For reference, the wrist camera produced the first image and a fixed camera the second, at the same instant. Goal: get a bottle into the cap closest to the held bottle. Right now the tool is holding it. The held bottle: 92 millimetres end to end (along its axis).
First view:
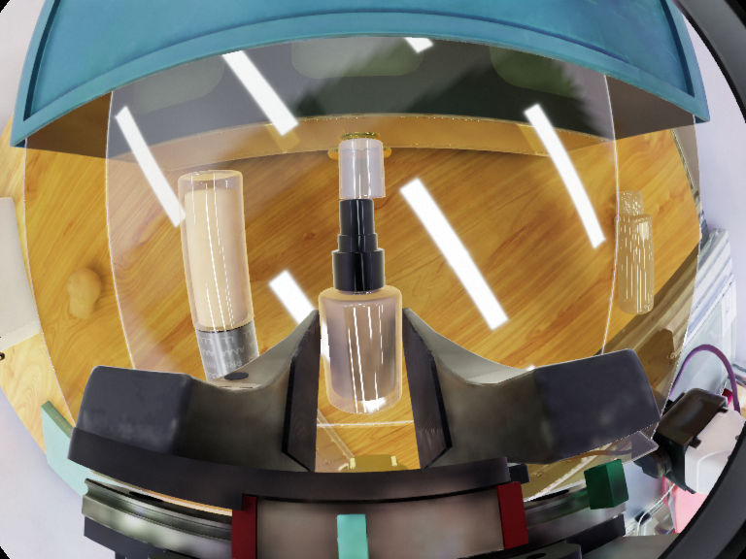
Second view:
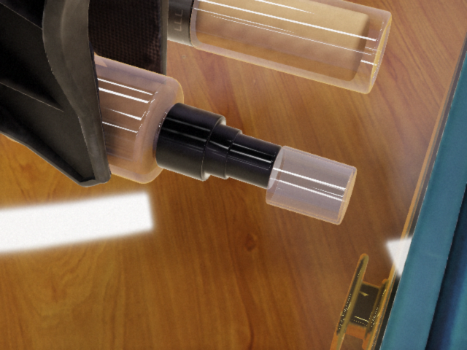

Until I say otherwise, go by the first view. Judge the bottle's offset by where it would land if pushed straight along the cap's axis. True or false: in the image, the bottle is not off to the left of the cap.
False
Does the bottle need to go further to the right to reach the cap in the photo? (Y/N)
Y
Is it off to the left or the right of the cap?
left
